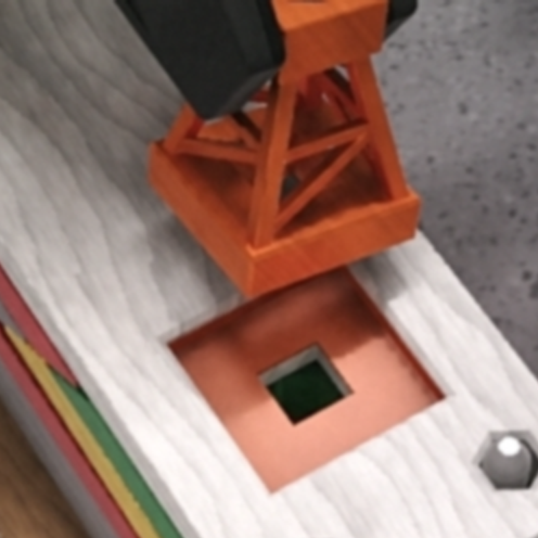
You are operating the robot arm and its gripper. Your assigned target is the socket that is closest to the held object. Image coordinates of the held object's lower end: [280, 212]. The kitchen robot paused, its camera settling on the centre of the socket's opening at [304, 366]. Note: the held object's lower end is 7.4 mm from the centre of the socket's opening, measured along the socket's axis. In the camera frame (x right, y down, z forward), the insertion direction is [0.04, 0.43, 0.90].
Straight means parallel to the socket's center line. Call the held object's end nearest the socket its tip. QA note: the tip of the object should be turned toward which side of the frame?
Right
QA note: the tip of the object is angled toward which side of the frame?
Left
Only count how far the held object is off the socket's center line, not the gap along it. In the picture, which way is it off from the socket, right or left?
left
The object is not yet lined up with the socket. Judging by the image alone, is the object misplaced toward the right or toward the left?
Toward the left
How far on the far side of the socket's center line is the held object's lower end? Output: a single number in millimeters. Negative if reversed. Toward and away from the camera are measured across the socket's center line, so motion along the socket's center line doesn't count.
22.8
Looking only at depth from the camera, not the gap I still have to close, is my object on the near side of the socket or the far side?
It's on the far side.
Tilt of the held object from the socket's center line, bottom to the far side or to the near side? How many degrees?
Near side, 15°
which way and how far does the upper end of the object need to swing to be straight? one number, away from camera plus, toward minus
-15°
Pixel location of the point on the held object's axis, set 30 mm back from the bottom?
[297, 47]
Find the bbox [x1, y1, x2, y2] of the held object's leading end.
[146, 128, 417, 302]
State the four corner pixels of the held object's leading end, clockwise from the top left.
[146, 183], [311, 128], [417, 241], [247, 302]
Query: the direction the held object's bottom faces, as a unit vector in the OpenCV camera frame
[-0.06, 0.64, 0.76]
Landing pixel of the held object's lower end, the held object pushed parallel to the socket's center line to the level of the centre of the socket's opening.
[281, 240]
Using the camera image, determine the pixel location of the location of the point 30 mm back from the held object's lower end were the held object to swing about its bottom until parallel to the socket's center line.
[276, 86]
